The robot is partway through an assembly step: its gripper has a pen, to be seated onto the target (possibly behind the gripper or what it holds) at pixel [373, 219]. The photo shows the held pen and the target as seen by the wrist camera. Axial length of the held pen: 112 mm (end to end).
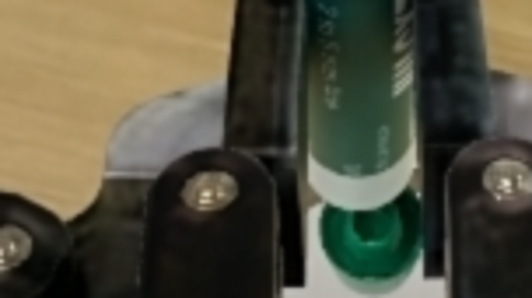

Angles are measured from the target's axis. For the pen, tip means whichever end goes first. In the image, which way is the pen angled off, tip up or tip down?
Tip down
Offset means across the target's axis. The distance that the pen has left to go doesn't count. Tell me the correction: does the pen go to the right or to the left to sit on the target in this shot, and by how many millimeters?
To the right, 2.4 millimeters
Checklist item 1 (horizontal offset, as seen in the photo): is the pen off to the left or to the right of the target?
Left
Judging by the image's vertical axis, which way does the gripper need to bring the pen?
Down
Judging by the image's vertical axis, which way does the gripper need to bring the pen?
Down
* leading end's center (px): (359, 156)
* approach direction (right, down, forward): [-0.06, 0.45, 0.89]
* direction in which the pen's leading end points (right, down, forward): [-0.06, 0.49, 0.87]
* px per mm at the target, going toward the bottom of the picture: 5.9
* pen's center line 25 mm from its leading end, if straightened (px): (357, 111)
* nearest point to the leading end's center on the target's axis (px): (372, 198)
